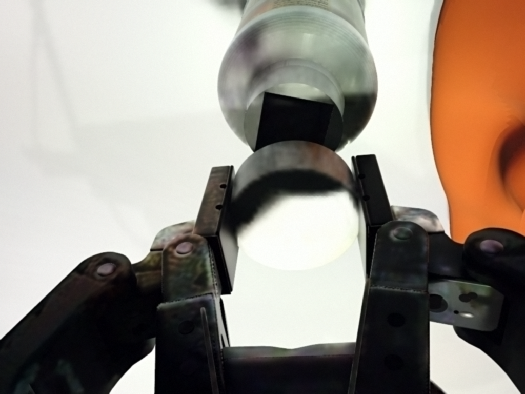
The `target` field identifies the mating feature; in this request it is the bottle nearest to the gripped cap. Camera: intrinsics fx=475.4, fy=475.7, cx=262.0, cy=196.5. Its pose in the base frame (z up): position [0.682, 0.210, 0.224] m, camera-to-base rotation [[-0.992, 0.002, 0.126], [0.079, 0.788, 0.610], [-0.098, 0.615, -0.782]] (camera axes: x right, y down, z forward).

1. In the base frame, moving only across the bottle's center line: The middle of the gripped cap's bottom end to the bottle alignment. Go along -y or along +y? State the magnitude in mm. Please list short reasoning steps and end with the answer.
Move right ≈ -1.9 mm, along [-0.99, 0.11, 0.00]
Move to the far side ≈ -18.6 mm, along [0.11, 0.99, 0.00]
y: -1.9 × 0.11 + -18.6 × 0.99 = -18.6 mm
Answer: 18.6 mm -y
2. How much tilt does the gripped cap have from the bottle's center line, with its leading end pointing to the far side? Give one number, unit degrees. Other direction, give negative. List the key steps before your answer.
Leading end at [293, 193]
10 mm back along its center line: [294, 213]
If it were straight, that would be at [291, 213]
The difference has a component of 0.6 px to the near side
At about 2.52 px/mm, that's 0.6 / 2.52 = 0.2 mm
Its back end leans asin(0.2 / 10) = 1° that way, so its leading end points to the far side
Answer: 1
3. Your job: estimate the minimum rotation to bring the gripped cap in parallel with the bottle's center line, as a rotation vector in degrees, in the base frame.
[-1, 4, 0]
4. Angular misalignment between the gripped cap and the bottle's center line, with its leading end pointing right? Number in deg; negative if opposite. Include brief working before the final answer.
Leading end at [293, 193]
10 mm back along its center line: [294, 213]
If it were straight, that would be at [291, 213]
The difference has a component of 2.3 px right
At about 3.3 px/mm, that's 2.3 / 3.3 = 0.7 mm
Its back end leans asin(0.7 / 10) = 4° that way, so its leading end points left
Answer: -4
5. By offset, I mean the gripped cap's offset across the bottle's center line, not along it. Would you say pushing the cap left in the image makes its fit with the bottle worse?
No
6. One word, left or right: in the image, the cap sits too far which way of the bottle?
right
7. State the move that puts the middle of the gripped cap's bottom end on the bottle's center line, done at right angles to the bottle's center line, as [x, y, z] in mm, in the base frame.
[-0.2, -18.7, 0.0]
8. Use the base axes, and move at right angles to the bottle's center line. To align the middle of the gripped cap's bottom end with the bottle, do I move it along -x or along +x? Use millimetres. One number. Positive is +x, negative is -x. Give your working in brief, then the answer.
Move right ≈ -1.9 mm, along [-0.99, 0.11, 0.00]
Move to the far side ≈ -18.6 mm, along [0.11, 0.99, 0.00]
x: -1.9 × -0.99 + -18.6 × 0.11 = -0.2 mm
Answer: -0.2
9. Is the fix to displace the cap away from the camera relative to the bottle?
No
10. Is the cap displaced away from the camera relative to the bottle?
Yes
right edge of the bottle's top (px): [343, 133]
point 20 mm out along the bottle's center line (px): [289, 165]
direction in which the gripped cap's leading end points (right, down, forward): [0.03, -0.60, 0.80]
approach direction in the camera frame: [0.10, -0.62, 0.78]
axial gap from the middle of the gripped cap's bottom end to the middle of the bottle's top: 8.2 mm
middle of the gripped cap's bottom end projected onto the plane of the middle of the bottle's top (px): [294, 178]
